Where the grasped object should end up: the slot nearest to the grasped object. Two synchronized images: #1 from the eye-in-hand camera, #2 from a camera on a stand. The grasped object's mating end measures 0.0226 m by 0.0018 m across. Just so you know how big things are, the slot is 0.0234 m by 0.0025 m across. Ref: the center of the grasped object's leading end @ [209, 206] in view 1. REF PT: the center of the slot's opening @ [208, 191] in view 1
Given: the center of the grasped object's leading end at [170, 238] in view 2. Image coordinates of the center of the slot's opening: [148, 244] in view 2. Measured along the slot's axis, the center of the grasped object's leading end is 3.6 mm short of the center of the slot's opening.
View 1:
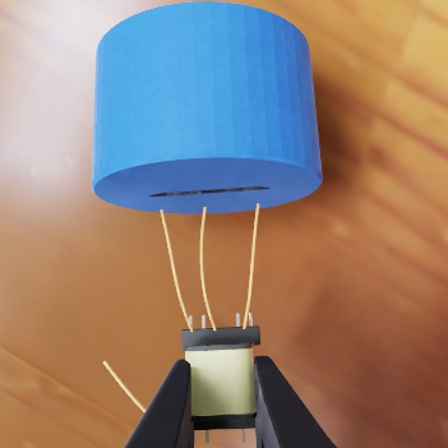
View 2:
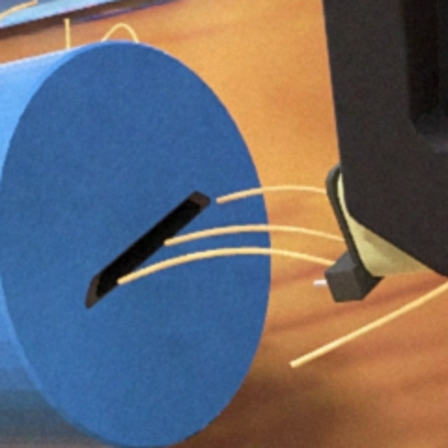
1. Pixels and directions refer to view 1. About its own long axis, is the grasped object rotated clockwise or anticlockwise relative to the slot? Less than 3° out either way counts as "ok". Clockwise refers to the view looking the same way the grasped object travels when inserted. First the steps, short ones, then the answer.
Across its leading end, its midline runs from [162, 209] to [257, 203]
Matched to the slot, that would run from [162, 210] to [257, 203]
So it's rolled about 2° clockwise
=> ok
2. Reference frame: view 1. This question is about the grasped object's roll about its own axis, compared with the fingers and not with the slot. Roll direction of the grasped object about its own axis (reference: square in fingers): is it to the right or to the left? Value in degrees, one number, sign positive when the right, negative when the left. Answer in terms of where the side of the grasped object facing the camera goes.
-6
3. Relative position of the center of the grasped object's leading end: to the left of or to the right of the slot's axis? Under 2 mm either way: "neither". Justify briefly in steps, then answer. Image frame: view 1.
Leading end at [209, 206], slot at [208, 191]
Gap along the axis ≈ 3.6 mm
Pushed straight in, it lands at [209, 191]
Its miss has a component of 0.8 px to the right
Scale that way ≈ 4.39 px/mm
Offset = 0.8 / 4.39 = 0.2 mm
=> neither
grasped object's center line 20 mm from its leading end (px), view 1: [212, 297]
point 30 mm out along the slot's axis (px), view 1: [212, 329]
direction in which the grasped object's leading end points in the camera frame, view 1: [-0.05, -0.95, 0.30]
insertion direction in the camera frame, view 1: [-0.04, -0.96, 0.28]
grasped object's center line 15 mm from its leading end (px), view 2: [265, 225]
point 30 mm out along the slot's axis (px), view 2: [346, 223]
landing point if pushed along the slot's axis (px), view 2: [149, 241]
